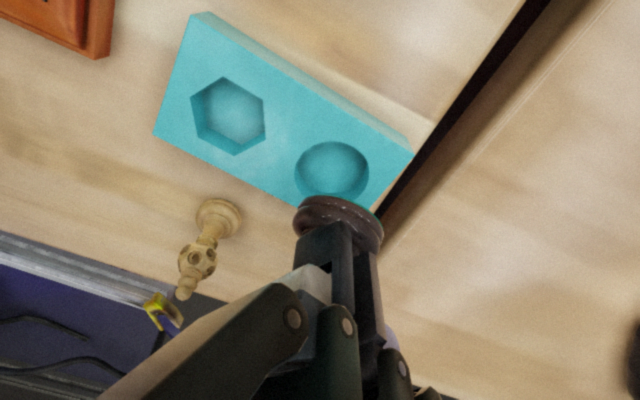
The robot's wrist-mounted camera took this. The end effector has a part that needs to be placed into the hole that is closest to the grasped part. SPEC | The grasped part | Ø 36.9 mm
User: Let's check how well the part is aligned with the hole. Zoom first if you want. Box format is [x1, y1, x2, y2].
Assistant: [230, 110, 460, 340]
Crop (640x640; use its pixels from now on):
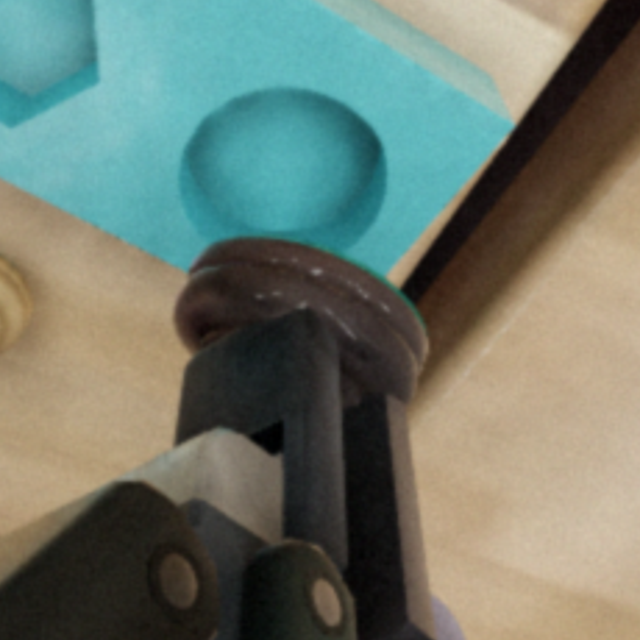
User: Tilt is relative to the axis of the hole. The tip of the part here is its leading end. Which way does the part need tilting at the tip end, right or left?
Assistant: Left
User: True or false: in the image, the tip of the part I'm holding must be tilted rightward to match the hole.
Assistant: False
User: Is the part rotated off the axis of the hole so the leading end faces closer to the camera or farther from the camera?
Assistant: Closer
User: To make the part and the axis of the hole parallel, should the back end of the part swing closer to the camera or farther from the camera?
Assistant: Closer
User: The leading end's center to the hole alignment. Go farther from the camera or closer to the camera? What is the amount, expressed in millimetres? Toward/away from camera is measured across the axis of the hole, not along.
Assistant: Farther, 3.3 mm
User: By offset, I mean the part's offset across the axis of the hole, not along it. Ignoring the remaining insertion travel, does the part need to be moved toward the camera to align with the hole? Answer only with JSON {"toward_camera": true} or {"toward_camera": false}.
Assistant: {"toward_camera": false}
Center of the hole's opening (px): x=282, y=184
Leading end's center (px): x=309, y=306
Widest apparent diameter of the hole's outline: 209 px
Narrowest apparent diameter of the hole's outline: 182 px
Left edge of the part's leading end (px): x=196, y=269
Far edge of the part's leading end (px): x=324, y=366
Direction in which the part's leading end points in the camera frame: [0.38, -0.78, 0.50]
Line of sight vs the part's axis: 62 degrees
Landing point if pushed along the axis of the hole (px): x=305, y=168
